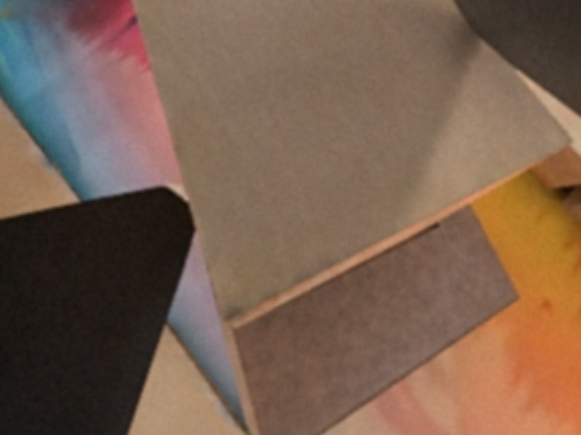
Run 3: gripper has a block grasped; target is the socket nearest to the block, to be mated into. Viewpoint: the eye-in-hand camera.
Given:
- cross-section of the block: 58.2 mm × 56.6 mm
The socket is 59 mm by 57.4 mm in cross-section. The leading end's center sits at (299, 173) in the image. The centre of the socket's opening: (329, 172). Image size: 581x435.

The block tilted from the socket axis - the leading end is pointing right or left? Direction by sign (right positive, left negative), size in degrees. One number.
7

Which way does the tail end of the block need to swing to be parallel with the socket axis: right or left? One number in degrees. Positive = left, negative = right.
-7
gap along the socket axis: 10.1 mm

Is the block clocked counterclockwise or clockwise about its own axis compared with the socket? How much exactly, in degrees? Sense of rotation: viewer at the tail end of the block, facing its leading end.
1 degree counterclockwise

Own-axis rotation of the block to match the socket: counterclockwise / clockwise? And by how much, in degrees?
1 degree clockwise

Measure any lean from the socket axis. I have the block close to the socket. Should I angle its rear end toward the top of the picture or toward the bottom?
Bottom

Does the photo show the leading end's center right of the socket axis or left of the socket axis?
left

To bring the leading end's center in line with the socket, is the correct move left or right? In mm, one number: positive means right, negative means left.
12.5
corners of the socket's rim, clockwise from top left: (216, 117), (367, 79), (440, 226), (274, 309)

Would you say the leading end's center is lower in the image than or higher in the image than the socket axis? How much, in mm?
3.8 mm lower

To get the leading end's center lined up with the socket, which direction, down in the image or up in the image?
up
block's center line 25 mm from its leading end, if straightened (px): (324, 145)
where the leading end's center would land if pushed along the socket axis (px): (292, 181)
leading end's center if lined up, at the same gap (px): (339, 164)
